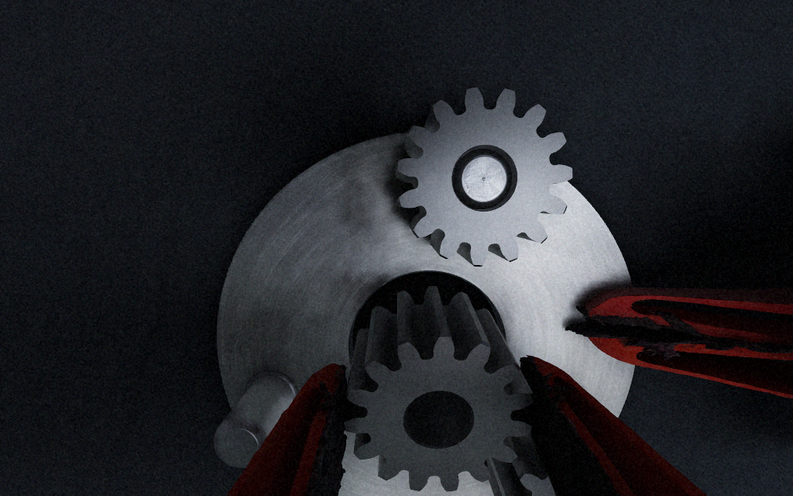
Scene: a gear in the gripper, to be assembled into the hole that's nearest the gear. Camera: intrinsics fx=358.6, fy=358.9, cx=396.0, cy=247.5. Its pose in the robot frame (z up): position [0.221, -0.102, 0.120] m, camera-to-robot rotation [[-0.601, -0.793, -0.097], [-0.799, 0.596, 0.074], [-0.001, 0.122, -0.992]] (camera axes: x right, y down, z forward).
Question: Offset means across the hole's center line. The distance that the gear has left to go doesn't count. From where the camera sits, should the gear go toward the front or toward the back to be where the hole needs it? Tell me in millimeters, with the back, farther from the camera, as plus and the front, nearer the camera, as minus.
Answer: +4.1 mm
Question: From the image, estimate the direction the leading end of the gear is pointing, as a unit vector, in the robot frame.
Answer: [0.14, -0.10, -0.99]
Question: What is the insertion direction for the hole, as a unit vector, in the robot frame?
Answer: [0.00, 0.00, -1.00]
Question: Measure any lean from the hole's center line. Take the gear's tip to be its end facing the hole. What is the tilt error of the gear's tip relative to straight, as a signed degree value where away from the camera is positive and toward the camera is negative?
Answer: -10°
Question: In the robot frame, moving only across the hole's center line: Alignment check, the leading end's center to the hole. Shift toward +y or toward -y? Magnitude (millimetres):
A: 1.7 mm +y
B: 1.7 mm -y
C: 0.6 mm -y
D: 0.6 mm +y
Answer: A
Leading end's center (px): (428, 353)
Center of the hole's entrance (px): (427, 348)
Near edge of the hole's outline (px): (411, 273)
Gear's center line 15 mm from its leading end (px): (433, 388)
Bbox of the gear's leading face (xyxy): [355, 285, 501, 413]
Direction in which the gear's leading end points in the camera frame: [0.00, -0.29, 0.96]
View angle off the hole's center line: 23 degrees
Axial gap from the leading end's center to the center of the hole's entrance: 13.3 mm
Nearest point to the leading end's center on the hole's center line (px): (431, 366)
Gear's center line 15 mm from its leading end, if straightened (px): (433, 378)
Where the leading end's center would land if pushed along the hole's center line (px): (424, 336)
